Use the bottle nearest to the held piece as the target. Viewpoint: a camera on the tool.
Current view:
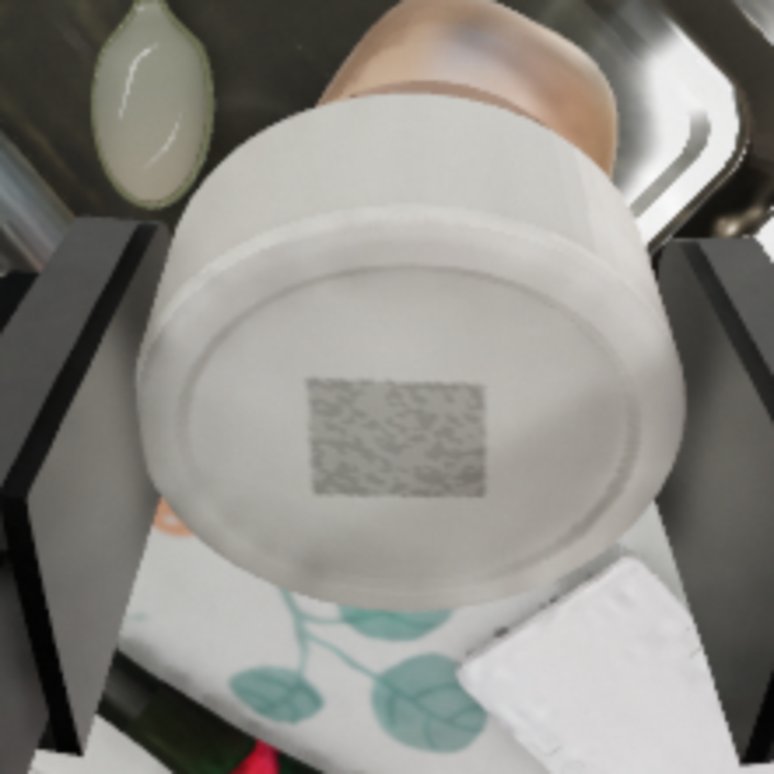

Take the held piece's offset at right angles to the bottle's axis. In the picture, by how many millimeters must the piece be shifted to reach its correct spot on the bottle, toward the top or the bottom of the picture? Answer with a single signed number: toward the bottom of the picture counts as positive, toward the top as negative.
-2 mm
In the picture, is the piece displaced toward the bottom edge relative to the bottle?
Yes
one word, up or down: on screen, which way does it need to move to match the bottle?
up
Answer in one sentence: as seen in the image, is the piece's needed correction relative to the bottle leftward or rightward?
Its needed correction is rightward.
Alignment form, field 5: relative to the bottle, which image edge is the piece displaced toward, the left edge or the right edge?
Left edge
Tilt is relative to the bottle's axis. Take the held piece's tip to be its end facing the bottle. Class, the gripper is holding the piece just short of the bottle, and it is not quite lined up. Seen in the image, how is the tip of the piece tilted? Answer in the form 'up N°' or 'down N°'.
up 27°
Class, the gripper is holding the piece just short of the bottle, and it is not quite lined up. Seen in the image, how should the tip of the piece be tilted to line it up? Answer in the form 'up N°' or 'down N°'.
down 27°
